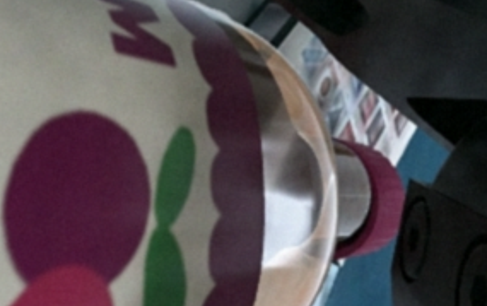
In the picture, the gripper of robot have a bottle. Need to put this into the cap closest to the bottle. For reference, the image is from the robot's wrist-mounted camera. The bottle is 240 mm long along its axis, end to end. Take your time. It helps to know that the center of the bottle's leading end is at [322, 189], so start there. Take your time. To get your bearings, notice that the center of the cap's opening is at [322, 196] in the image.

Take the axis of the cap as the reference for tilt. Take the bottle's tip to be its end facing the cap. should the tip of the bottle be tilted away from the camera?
no
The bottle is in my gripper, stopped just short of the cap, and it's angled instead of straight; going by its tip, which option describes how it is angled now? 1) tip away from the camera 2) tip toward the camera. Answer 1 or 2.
1
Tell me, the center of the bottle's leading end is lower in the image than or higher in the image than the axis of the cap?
Higher
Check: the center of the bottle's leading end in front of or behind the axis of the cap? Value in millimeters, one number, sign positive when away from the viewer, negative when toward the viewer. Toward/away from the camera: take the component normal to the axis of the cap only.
-2.3
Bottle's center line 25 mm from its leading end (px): [272, 189]
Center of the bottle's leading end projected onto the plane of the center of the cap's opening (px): [330, 189]
